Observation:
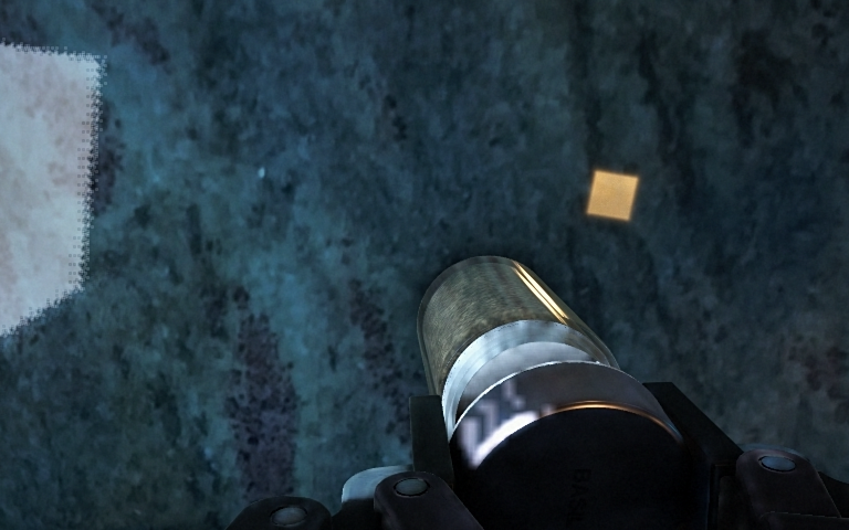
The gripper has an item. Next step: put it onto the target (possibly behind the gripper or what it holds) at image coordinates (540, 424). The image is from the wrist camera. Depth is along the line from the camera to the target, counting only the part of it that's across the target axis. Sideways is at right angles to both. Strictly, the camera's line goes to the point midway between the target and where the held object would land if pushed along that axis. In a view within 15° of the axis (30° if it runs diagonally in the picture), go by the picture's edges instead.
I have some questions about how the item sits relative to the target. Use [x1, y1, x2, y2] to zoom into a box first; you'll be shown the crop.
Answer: [370, 130, 770, 530]
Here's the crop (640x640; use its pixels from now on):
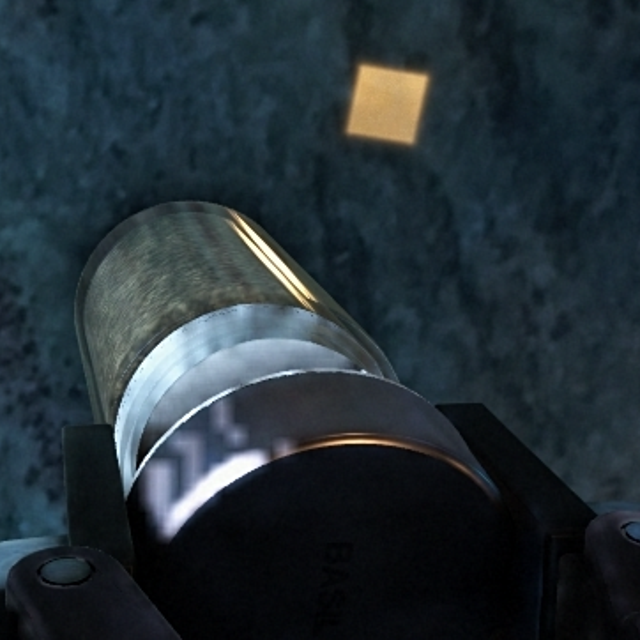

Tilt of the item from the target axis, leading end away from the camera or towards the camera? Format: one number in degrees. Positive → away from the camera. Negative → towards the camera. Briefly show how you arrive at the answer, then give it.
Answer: If it were straight, the item would be seen about 28° from end-on
It's seen about 41° from end-on
Its tail end leans 41 - 28 = 13° away from the camera, so its leading end points towards the camera
Final answer: -13

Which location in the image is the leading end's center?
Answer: [297, 522]

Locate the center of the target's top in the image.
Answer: [272, 471]

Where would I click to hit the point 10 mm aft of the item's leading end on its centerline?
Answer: [319, 577]

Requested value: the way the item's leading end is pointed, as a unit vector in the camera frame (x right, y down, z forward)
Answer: [-0.10, -0.41, 0.90]

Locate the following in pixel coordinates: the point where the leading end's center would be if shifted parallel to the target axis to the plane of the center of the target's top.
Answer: [273, 475]

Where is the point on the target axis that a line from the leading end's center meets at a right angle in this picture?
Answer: [295, 518]
